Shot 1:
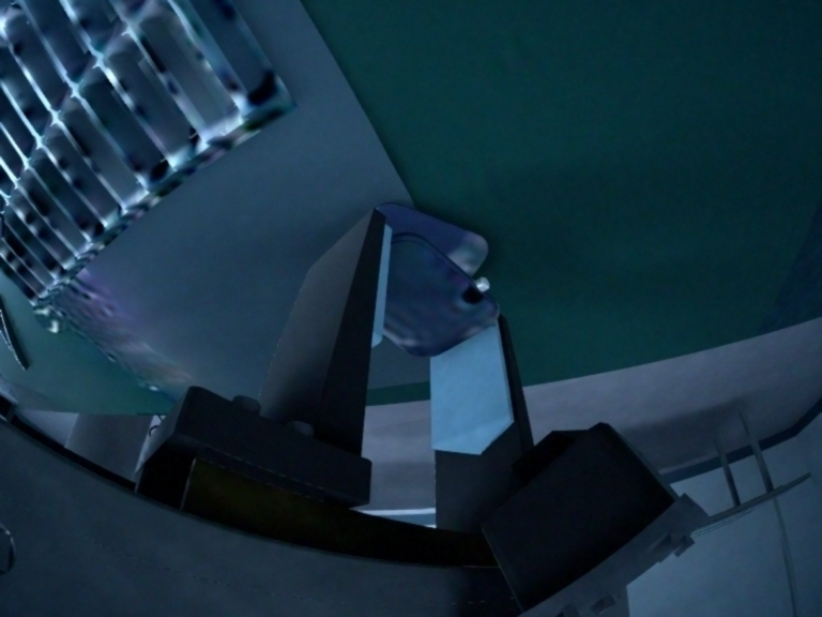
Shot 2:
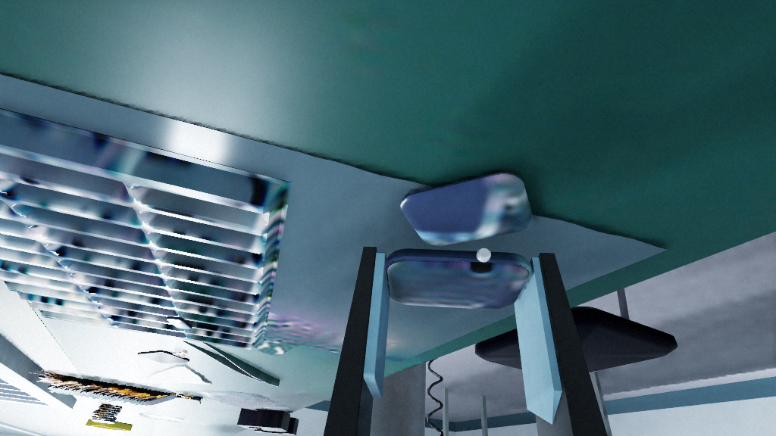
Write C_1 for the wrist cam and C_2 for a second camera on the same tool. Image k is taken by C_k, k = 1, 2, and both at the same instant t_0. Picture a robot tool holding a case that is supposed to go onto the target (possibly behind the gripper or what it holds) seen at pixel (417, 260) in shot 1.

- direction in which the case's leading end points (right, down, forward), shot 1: [0.02, -0.72, 0.69]
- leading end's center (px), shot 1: (420, 293)
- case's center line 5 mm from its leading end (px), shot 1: (420, 305)
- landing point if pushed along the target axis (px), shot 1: (420, 239)

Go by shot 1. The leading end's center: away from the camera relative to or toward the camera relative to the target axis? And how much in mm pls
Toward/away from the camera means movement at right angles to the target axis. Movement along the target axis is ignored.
9.7 mm toward

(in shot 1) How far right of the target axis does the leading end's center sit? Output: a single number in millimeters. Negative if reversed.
+0.9

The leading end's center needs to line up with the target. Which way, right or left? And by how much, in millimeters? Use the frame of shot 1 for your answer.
0.9 mm left
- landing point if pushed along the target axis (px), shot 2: (452, 205)
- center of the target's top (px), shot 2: (467, 216)
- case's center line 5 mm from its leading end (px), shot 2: (454, 284)
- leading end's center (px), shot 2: (453, 271)
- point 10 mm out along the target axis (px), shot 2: (468, 238)
